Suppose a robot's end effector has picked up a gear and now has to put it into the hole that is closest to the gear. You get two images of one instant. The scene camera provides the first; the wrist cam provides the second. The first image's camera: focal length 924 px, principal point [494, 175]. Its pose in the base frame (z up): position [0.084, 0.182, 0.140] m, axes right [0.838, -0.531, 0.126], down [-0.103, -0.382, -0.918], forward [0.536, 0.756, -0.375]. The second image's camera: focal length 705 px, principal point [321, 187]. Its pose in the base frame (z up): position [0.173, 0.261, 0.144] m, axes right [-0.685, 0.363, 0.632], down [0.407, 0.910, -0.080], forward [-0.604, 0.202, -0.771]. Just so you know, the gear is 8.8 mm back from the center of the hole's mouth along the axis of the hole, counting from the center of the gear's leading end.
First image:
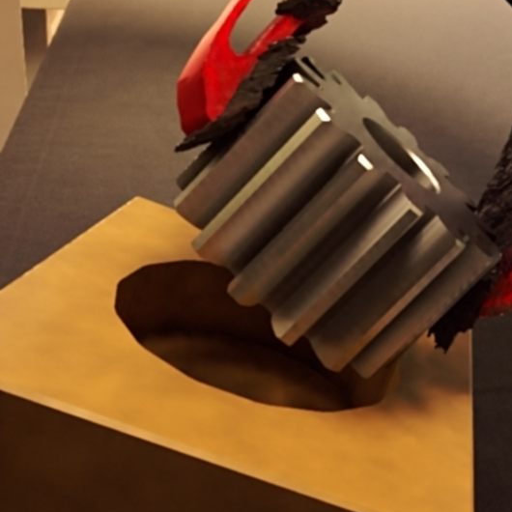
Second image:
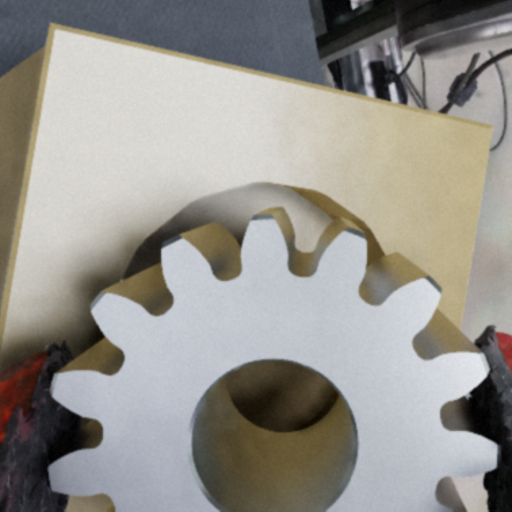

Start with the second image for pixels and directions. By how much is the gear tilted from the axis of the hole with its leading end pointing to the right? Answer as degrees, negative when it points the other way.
+22
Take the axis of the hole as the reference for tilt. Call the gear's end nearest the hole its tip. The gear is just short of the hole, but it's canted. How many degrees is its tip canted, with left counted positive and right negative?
-22°
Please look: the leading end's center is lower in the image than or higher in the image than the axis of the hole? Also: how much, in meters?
0.0021 m lower
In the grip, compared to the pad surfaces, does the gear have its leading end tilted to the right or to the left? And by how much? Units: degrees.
0 degrees
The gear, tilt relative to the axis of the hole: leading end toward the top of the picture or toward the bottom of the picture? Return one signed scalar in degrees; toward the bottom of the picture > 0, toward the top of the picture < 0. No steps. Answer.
+3
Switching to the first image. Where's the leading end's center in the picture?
[286, 271]
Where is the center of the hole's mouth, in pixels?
[264, 328]
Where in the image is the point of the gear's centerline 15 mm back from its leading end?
[354, 203]
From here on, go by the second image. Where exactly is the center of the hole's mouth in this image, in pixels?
[265, 338]
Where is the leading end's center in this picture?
[284, 372]
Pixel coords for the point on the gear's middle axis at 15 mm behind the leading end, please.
[278, 409]
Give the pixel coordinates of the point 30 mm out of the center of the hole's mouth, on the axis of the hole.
[359, 412]
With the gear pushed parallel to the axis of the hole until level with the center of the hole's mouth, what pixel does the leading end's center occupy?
[262, 354]
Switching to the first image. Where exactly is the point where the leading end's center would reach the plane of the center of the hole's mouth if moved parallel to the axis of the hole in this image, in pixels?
[267, 322]
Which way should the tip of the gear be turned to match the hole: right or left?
Right
